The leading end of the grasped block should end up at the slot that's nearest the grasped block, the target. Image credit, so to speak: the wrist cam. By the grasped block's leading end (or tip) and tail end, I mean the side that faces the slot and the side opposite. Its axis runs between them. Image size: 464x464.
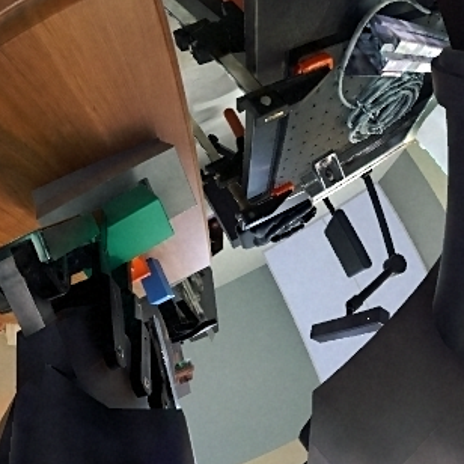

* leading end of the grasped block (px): [111, 222]
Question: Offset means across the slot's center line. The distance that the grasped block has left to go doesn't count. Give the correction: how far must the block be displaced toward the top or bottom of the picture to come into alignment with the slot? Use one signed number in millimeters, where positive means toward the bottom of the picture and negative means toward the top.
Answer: -2.2 mm
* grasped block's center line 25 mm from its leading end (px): [122, 239]
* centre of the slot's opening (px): [115, 217]
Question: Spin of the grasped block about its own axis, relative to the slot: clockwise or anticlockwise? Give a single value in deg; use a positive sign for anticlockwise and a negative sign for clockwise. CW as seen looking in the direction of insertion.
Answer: +2
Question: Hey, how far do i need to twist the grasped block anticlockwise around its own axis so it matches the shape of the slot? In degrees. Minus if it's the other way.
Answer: -2
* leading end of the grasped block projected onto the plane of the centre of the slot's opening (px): [110, 220]
